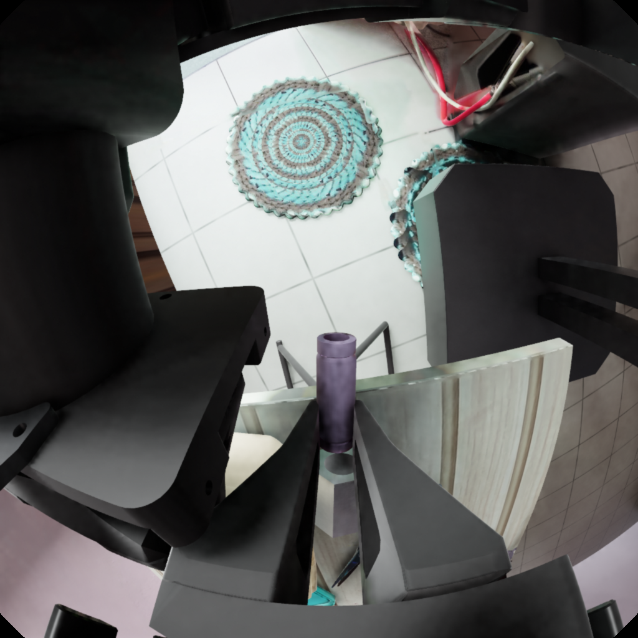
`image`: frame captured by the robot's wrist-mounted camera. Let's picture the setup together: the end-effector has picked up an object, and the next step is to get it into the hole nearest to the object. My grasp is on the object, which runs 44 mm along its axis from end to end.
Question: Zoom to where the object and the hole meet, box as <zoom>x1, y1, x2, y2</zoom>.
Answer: <zoom>220, 320, 430, 530</zoom>
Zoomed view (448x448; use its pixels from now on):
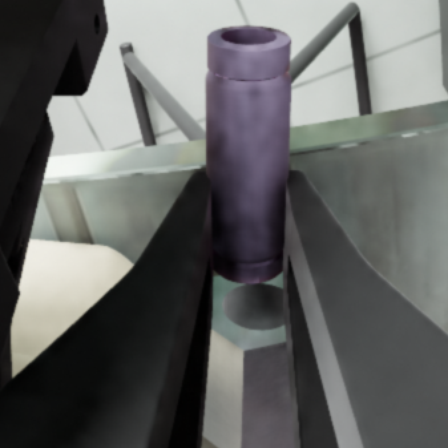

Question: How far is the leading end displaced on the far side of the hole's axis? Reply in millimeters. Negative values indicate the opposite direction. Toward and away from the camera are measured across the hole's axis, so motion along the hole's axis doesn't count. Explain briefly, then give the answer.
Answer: Leading end at [247, 263], hole at [259, 305]
Gap along the axis ≈ 15.3 mm
Pushed straight in, it lands at [246, 321]
Its miss has a component of 16.7 px closer to the camera
Scale that way ≈ 3.33 px/mm
Offset = 16.7 / 3.33 = 5.0 mm
Answer: -5.0

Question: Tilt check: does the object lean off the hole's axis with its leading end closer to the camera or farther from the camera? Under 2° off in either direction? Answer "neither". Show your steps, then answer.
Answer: Leading end at [247, 263]
30 mm back along its center line: [248, 118]
If it were straight, that would be at [250, 118]
The difference has a component of 0.8 px farther from the camera
At about 2.7 px/mm, that's 0.8 / 2.7 = 0.3 mm
Its tail end leans asin(0.3 / 30) = 1° that way, so its leading end points closer to the camera
Answer: neither

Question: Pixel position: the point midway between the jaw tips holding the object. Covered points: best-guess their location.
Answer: [247, 195]

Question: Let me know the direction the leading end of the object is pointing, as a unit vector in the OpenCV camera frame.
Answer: [0.02, 0.97, 0.25]

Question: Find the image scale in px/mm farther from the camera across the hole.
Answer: 3.2

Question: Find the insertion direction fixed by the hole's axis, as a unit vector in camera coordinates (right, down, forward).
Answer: [0.01, 0.97, 0.26]

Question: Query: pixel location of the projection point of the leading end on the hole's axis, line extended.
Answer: [261, 247]

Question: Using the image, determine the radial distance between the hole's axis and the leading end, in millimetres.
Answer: 5.6 mm
